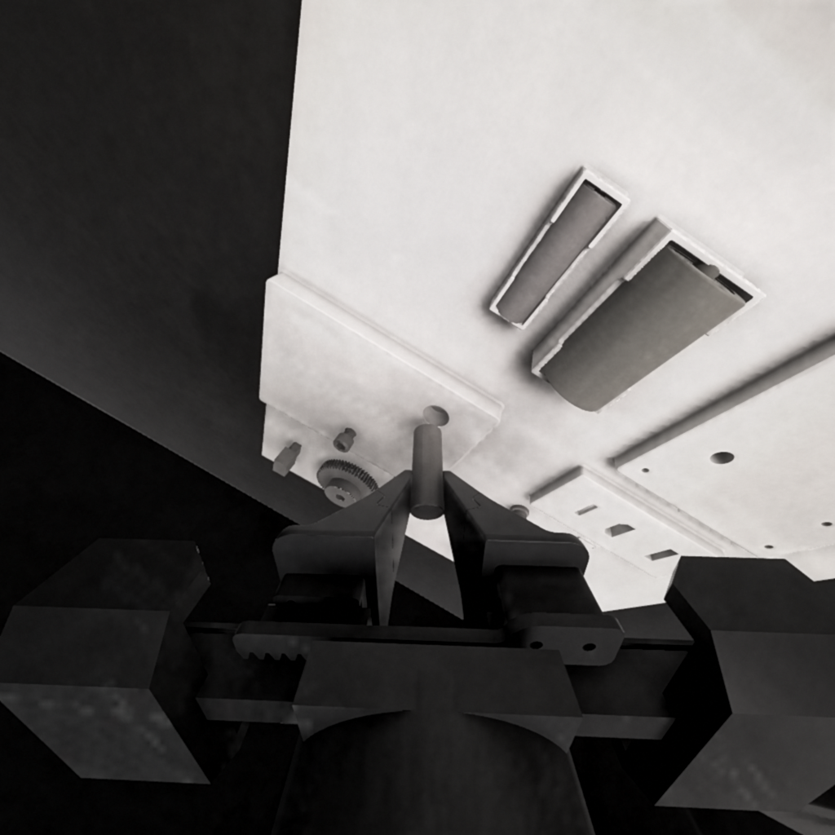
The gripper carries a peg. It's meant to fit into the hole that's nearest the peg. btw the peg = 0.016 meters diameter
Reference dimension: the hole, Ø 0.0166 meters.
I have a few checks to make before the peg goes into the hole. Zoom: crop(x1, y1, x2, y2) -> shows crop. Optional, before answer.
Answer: crop(310, 370, 510, 570)
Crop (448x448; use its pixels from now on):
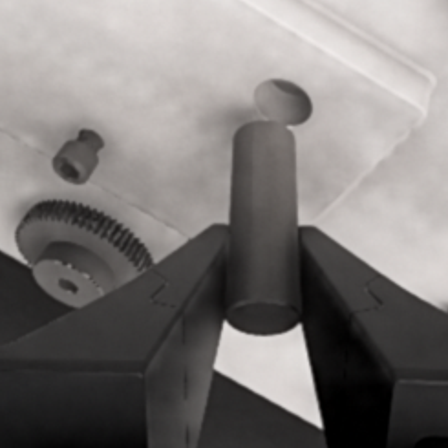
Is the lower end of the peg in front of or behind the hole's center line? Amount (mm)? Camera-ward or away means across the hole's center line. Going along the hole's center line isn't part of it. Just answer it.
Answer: 2.4 mm in front
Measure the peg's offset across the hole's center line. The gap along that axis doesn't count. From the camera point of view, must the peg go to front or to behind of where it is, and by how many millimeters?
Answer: To behind, 2.4 mm
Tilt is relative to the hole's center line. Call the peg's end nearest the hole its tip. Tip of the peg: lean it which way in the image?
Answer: Right
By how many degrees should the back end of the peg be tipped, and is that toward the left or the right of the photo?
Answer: 17°, toward the left.
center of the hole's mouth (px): (282, 103)
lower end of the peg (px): (264, 139)
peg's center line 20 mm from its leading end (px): (263, 204)
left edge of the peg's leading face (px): (233, 134)
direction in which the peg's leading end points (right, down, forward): [0.03, -0.72, 0.69]
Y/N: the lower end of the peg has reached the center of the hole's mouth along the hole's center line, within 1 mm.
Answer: no
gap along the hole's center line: 17.3 mm
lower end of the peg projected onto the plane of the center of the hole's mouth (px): (282, 96)
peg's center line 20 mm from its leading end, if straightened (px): (239, 197)
